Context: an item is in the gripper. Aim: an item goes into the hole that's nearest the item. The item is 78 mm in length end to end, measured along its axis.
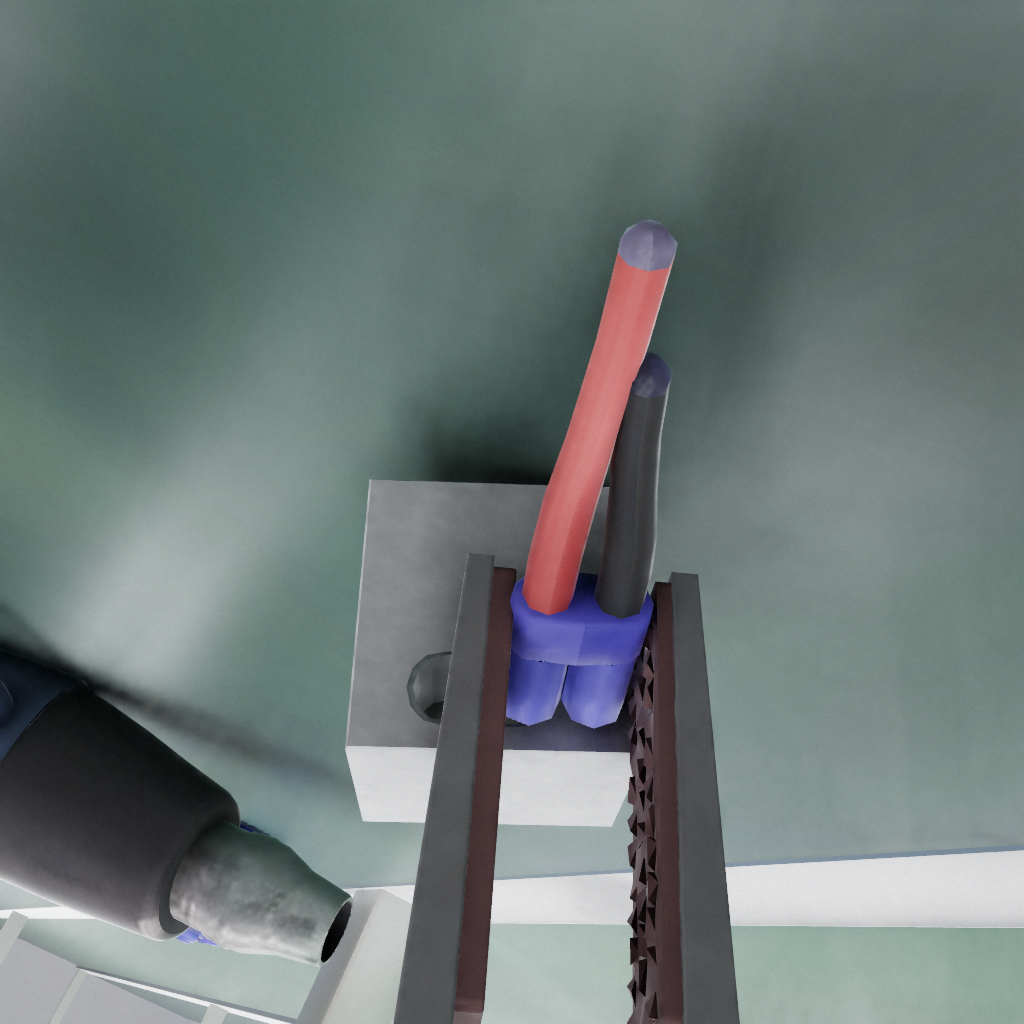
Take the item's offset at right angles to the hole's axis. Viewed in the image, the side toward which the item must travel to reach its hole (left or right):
Left
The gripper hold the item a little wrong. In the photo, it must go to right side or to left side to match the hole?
Left side
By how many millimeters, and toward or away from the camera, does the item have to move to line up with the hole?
1.0 mm away from the camera.
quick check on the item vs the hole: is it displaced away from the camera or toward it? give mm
toward the camera, 1.0 mm
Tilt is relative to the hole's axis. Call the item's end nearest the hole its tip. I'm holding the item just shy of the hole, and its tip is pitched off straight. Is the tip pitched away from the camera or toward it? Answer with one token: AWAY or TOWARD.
TOWARD
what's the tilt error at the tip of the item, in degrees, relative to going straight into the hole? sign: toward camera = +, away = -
+11.8°
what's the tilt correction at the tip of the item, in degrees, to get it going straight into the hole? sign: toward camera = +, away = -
-11.8°
